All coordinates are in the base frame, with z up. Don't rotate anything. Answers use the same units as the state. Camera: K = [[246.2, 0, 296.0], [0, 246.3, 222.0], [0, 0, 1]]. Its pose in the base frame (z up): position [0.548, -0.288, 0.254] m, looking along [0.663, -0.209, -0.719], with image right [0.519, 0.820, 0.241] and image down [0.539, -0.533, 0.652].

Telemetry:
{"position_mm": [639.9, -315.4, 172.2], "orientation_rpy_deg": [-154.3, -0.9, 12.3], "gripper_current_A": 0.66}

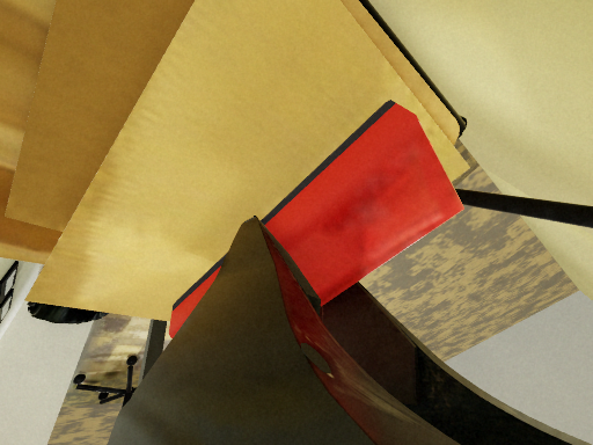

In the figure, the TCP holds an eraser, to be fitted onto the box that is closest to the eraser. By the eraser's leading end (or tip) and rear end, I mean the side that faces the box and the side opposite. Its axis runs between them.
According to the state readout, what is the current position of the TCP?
[639.9, -315.4, 172.2]
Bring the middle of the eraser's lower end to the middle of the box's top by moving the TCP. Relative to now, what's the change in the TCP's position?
[0.5, -21.4, -26.6]
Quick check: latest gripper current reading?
0.66 A
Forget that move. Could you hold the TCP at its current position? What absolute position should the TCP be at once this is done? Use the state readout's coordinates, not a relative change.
[639.9, -315.4, 172.2]
